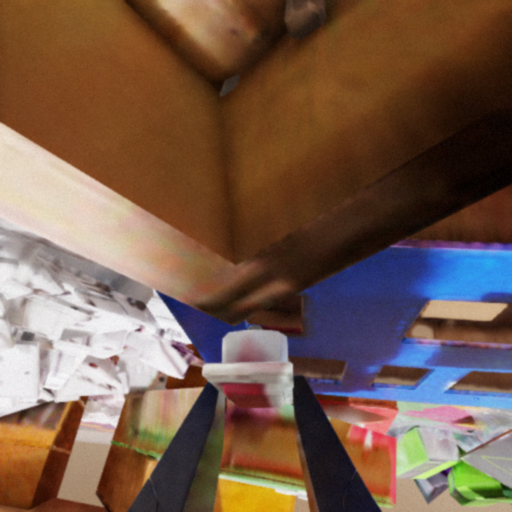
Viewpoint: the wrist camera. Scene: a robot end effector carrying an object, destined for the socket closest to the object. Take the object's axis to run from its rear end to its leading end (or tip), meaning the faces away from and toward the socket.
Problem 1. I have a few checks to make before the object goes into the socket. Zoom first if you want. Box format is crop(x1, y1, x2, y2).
crop(160, 270, 320, 430)
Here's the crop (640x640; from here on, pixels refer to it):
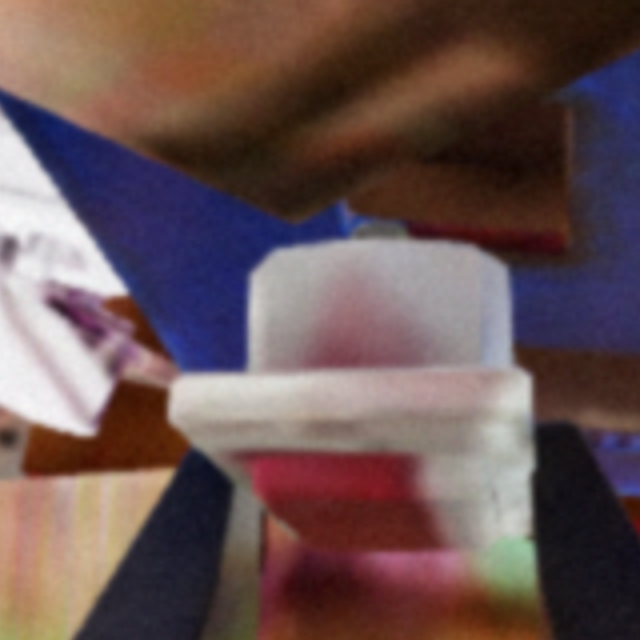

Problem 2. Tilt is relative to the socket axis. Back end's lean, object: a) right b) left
a

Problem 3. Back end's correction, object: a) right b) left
b

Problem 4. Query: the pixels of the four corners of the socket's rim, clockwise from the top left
[301, 85], [570, 102], [567, 253], [349, 237]

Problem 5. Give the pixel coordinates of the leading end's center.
[386, 253]

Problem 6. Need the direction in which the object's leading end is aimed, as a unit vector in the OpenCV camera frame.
[-0.01, -0.88, 0.47]

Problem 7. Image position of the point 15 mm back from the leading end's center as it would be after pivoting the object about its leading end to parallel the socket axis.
[365, 434]

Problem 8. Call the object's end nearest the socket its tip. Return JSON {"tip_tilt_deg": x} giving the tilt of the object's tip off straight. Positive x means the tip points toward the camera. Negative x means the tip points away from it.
{"tip_tilt_deg": 2}

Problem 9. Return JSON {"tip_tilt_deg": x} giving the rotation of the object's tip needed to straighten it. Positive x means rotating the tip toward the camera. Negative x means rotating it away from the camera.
{"tip_tilt_deg": -2}

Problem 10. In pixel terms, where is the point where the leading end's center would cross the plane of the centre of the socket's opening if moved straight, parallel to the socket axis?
[393, 190]

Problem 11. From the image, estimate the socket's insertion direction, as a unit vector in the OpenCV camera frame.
[0.11, -0.86, 0.50]

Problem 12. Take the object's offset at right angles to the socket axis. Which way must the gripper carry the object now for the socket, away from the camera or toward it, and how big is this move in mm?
Toward the camera, 4.3 mm.

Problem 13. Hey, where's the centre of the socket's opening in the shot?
[447, 177]

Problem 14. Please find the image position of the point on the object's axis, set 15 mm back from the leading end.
[388, 437]

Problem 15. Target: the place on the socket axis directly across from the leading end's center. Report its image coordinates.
[440, 241]

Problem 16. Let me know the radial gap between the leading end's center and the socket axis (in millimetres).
6.1
